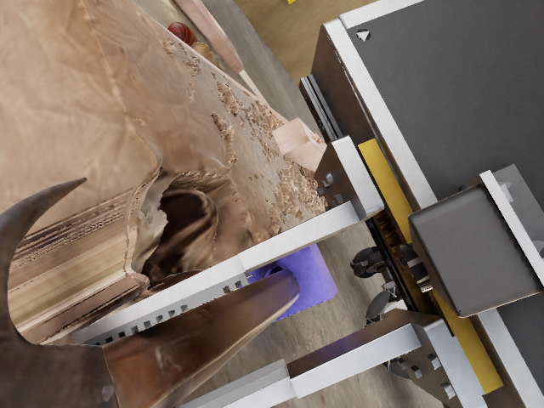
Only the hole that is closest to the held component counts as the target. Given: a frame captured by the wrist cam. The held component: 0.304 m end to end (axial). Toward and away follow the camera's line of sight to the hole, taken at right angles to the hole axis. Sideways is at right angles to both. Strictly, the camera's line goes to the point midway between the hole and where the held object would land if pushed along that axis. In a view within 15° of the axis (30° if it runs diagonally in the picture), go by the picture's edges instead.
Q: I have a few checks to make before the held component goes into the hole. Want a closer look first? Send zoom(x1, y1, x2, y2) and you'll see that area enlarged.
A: zoom(220, 230, 330, 340)
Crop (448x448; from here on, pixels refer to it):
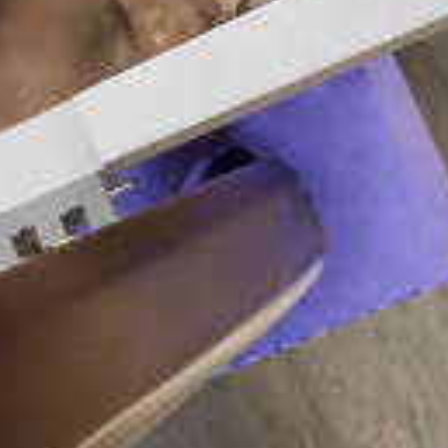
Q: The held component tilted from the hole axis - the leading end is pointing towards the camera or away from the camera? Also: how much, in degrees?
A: Away, 5 deg
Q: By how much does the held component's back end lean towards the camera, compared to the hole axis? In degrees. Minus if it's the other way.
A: +5
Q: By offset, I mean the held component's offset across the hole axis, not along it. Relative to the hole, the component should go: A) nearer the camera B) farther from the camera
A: B
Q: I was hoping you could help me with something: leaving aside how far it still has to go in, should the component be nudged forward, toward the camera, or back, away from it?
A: back
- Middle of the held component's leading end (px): (276, 223)
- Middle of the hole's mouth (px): (236, 215)
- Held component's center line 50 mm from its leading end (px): (226, 254)
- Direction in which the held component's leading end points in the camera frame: [0.24, 0.10, 0.97]
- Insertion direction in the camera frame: [0.31, 0.05, 0.95]
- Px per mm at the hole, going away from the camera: 4.0
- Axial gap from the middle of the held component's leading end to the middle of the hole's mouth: 1.6 mm
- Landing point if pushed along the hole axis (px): (277, 222)
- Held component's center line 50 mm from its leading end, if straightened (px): (208, 265)
